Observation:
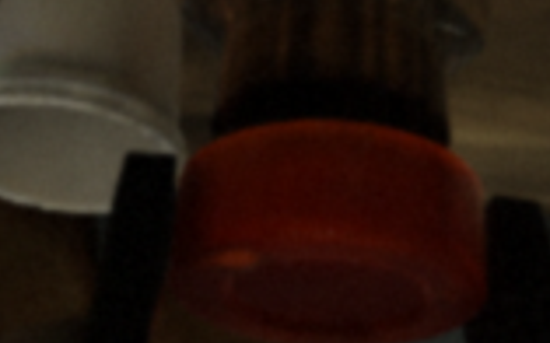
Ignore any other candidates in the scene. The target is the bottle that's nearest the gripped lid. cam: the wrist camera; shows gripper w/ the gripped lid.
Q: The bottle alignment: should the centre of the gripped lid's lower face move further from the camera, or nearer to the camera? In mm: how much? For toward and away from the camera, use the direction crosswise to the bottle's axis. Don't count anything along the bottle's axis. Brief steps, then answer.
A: Leading end at (329, 195), bottle at (330, 138)
Gap along the axis ≈ 10.3 mm
Pushed straight on, it lands at (331, 133)
Its miss has a component of 5.5 px nearer to the camera
Scale that way ≈ 3.15 px/mm
Offset = 5.5 / 3.15 = 1.7 mm
Final answer: 1.7 mm further
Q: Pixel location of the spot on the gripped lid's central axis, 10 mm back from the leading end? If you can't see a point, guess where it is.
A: (328, 262)
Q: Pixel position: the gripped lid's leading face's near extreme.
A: (332, 118)
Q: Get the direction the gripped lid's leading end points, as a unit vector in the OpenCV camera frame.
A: [0.04, -0.77, 0.63]
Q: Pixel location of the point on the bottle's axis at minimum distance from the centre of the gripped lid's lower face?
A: (328, 201)
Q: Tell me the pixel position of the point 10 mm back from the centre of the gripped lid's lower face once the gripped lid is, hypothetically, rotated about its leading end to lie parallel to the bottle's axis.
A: (327, 262)
